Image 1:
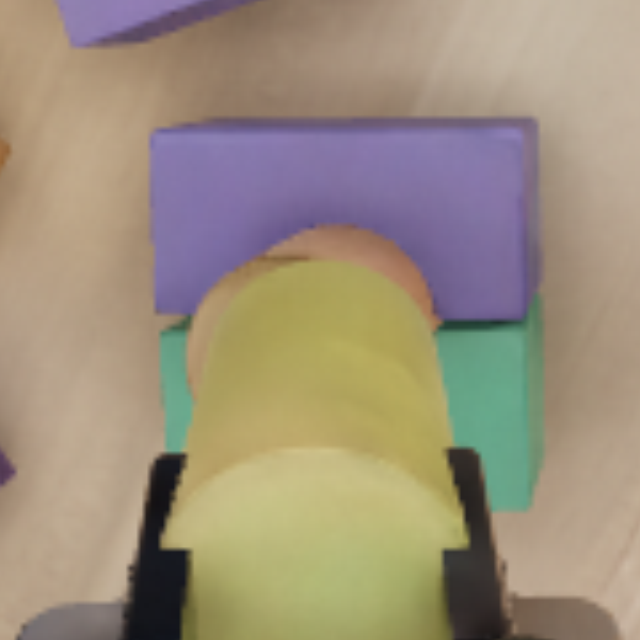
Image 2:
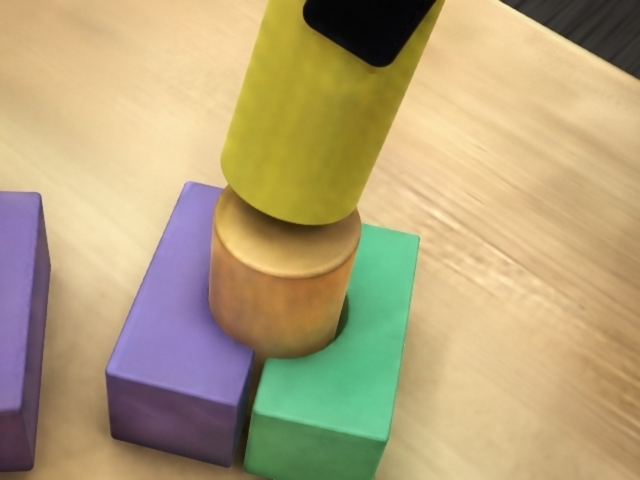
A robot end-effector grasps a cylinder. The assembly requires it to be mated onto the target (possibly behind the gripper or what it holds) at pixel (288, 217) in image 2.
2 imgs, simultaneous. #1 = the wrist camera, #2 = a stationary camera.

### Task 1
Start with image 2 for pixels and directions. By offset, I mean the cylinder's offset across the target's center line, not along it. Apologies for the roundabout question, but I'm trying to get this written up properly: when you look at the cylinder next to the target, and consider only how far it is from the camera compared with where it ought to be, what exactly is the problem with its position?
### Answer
It's too far from the camera
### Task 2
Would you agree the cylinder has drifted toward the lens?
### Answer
No
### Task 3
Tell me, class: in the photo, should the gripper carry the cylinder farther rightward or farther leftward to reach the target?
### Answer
It should carry it farther rightward.
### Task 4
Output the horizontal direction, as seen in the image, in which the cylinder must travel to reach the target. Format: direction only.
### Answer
right
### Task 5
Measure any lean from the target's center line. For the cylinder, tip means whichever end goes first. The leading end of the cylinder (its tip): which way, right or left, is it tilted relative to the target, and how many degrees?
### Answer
Left, 9.7°
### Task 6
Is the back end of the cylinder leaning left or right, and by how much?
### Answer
Right, 9.7°
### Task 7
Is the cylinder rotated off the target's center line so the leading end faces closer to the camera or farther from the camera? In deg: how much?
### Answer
closer, 11.0°
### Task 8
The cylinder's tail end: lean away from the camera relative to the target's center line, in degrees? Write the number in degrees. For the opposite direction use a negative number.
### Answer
11.0
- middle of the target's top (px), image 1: [289, 368]
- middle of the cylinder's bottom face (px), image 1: [322, 366]
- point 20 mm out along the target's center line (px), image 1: [258, 396]
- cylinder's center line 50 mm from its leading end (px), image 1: [318, 502]
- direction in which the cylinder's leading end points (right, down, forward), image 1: [0.01, -0.09, 1.00]
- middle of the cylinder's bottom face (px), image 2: [289, 177]
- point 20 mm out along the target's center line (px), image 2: [296, 166]
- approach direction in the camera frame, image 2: [-0.13, 0.63, 0.77]
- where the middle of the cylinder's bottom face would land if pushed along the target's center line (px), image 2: [287, 195]
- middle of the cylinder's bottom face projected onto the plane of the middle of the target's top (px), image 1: [331, 357]
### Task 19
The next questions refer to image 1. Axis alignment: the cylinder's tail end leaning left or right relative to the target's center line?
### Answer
right
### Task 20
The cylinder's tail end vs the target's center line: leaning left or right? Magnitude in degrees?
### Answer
right, 12.1°
